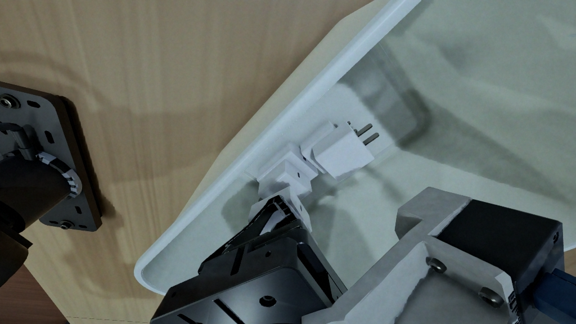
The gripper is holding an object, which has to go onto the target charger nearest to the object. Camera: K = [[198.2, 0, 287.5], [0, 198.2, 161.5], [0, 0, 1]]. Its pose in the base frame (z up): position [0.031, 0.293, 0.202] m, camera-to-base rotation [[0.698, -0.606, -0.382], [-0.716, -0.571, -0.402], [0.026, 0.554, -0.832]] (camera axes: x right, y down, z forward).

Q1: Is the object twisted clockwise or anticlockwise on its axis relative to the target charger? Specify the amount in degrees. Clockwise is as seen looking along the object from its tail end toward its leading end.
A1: 16° clockwise
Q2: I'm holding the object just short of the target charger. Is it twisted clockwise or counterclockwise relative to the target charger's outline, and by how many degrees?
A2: Clockwise, 16 degrees.
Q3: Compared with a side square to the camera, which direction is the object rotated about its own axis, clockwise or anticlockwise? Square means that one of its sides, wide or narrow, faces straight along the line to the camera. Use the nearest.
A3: anticlockwise
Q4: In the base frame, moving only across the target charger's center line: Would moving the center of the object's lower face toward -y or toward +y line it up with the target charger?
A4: -y
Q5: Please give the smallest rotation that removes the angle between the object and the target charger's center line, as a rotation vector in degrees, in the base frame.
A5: [9, -9, 0]
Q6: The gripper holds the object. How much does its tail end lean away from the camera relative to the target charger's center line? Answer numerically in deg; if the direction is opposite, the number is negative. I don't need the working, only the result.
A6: -13
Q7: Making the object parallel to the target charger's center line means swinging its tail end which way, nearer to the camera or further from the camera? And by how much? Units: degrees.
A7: 13° further
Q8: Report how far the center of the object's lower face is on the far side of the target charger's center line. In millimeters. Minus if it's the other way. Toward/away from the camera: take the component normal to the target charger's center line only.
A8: +1.5
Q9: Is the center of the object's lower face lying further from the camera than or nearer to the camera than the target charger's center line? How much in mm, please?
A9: 1.5 mm further
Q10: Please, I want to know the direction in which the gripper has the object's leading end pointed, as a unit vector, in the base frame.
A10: [-0.15, -0.16, -0.97]
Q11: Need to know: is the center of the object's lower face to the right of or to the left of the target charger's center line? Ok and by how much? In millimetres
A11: 4.2 mm left
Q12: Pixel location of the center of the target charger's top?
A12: [284, 194]
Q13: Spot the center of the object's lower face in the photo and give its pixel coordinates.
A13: [280, 209]
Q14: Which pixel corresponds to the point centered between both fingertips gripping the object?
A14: [287, 216]
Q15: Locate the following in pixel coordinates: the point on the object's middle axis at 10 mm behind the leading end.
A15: [280, 216]
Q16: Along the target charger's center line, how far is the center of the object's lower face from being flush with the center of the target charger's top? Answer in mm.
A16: 19.9 mm
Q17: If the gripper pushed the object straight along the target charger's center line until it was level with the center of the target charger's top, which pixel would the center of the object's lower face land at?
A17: [281, 195]
